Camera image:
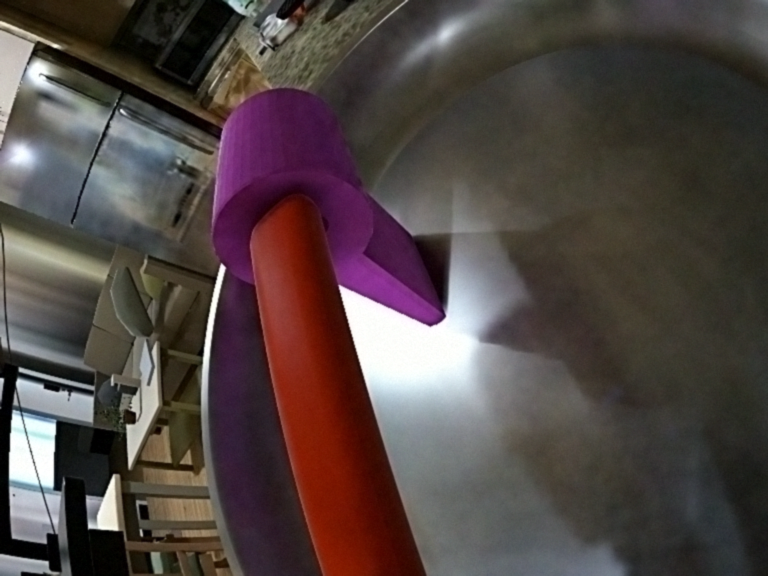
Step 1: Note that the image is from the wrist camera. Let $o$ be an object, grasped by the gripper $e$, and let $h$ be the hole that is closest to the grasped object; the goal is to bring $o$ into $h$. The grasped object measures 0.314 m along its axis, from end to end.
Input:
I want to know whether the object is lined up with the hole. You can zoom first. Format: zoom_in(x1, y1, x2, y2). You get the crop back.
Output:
zoom_in(140, 70, 480, 410)
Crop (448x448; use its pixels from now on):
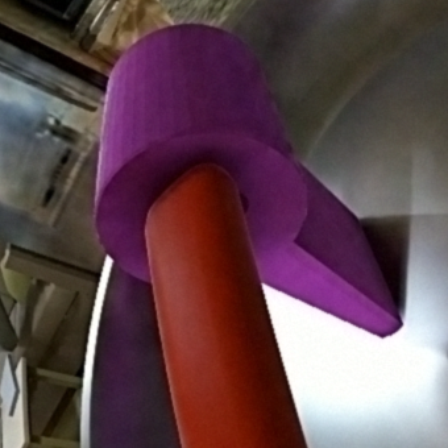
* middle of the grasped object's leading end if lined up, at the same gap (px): (203, 224)

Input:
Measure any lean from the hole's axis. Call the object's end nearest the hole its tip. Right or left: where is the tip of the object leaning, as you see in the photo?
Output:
left

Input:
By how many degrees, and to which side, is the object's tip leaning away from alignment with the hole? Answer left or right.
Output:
2 degrees, left
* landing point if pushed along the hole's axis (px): (185, 183)
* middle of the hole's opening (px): (203, 221)
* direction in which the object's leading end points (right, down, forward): [-0.30, -0.79, 0.54]

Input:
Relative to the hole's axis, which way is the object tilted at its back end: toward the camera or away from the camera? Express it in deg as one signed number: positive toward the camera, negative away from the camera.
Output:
-2

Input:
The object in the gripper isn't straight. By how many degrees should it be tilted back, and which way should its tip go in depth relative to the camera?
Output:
2°, tip away from the camera
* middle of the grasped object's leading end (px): (185, 185)

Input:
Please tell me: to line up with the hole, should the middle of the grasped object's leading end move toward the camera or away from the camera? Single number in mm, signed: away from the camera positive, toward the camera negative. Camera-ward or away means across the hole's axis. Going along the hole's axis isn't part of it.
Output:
9.6

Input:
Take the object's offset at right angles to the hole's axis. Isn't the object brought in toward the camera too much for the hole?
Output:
Yes
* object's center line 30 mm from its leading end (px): (217, 342)
